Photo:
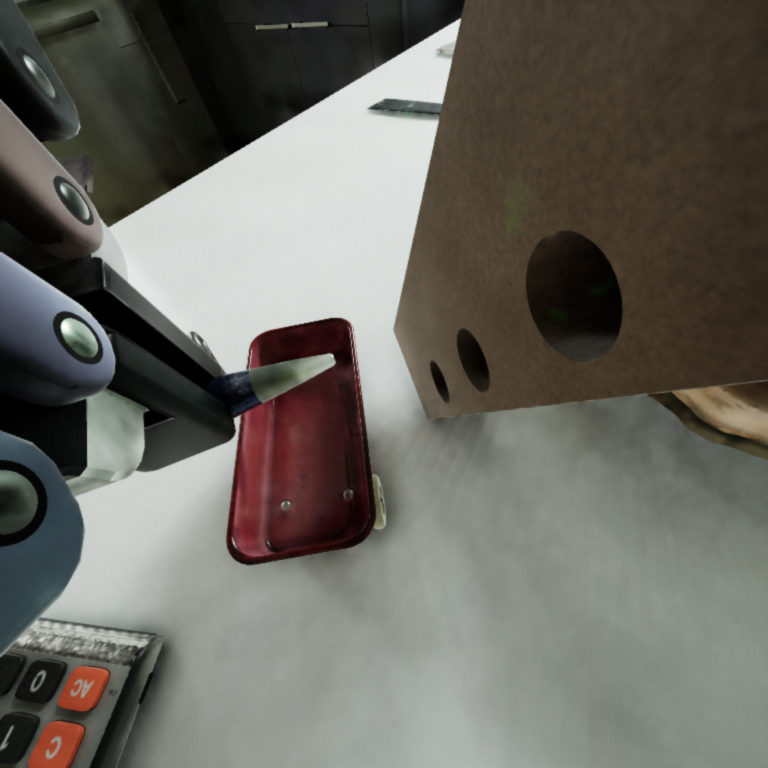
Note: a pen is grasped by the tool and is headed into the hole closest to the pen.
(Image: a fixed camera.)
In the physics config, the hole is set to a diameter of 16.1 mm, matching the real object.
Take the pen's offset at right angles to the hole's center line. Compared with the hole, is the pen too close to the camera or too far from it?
Too far
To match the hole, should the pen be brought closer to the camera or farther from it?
Closer
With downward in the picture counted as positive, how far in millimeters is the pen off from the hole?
-11.6 mm
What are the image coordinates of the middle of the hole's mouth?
(472, 360)
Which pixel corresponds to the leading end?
(334, 358)
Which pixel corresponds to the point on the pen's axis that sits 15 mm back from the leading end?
(273, 380)
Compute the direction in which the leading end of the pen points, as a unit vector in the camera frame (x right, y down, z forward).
[0.94, -0.34, 0.07]
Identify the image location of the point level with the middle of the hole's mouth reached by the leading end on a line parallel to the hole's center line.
(451, 316)
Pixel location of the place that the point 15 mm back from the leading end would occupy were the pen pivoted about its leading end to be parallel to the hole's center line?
(273, 380)
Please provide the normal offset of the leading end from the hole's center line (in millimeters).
12.1 mm
